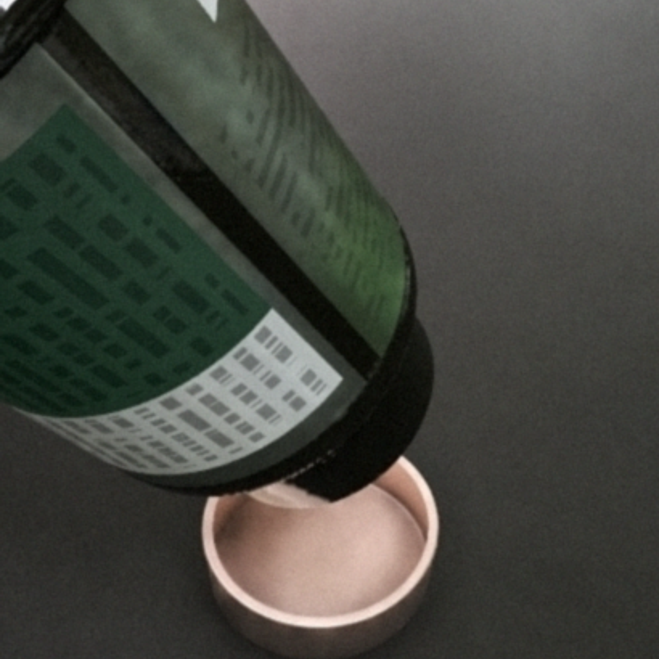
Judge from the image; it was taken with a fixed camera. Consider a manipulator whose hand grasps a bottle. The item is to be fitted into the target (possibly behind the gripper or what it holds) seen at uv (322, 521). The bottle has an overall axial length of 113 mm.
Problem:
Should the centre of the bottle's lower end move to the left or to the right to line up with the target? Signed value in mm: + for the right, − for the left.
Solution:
0.5
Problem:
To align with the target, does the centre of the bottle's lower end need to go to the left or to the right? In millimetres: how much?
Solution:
0.5 mm right
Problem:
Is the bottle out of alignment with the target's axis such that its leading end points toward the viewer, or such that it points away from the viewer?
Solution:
Away
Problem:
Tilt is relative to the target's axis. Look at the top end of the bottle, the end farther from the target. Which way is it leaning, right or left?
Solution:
Left
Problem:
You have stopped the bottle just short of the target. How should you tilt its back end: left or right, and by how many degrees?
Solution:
Right, 27°
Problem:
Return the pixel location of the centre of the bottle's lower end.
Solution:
(320, 392)
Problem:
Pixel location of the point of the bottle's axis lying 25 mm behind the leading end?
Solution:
(254, 332)
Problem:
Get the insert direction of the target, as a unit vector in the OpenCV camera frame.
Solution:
[-0.14, 0.61, 0.78]
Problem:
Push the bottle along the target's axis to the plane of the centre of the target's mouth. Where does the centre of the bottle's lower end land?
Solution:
(320, 522)
